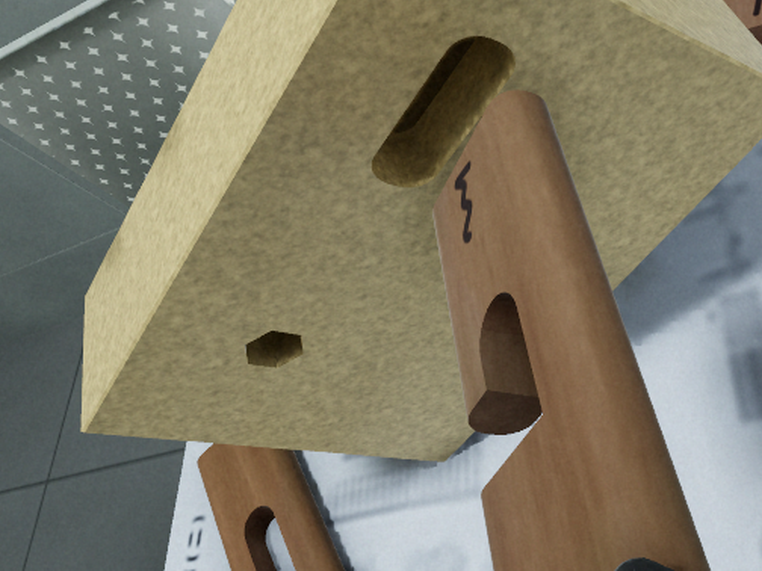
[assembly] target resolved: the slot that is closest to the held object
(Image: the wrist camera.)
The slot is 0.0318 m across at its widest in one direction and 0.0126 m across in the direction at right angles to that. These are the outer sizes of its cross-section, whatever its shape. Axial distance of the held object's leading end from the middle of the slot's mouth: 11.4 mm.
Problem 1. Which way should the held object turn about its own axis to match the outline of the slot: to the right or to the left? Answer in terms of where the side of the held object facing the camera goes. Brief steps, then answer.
Across its leading end, its midline runs from (459, 157) to (515, 171)
Matched to the slot, that would run from (462, 153) to (512, 174)
So it's rolled about 9° to the left
Final answer: right
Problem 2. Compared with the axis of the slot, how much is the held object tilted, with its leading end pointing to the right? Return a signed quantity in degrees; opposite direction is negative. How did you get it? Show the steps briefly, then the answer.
Leading end at (487, 164)
50 mm back along its center line: (558, 446)
If it were straight, that would be at (608, 447)
The difference has a component of 45.7 px to the left
At about 8.65 px/mm, that's 45.7 / 8.65 = 5.3 mm
Its back end leans asin(5.3 / 50) = 6° that way, so its leading end points to the right
Final answer: 6
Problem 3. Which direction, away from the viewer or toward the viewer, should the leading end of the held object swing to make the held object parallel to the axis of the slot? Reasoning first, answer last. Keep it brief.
Leading end at (487, 164)
50 mm back along its center line: (558, 446)
If it were straight, that would be at (608, 447)
The difference has a component of 15.6 px toward the viewer
At about 3.82 px/mm, that's 15.6 / 3.82 = 4.1 mm
Its back end leans asin(4.1 / 50) = 5° that way, so its leading end points away from the viewer
Final answer: toward
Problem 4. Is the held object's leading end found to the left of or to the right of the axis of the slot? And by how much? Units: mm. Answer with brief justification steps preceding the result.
Leading end at (487, 164), slot at (441, 116)
Gap along the axis ≈ 11.4 mm
Pushed straight in, it lands at (468, 118)
Its miss has a component of 24.1 px to the right
Scale that way ≈ 6.15 px/mm
Offset = 24.1 / 6.15 = 3.9 mm
Final answer: right, 3.9 mm
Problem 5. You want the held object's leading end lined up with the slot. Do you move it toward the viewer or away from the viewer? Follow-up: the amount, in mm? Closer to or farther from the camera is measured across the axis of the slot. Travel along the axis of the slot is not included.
toward, 2.5 mm
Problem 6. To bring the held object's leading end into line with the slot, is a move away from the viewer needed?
no
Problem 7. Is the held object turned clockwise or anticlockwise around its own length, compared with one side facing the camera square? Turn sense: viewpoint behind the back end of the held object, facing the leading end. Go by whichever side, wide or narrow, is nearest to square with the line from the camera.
clockwise
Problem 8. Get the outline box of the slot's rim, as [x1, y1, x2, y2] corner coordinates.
[371, 36, 515, 187]
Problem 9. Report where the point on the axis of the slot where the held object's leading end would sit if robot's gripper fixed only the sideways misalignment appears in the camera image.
(460, 163)
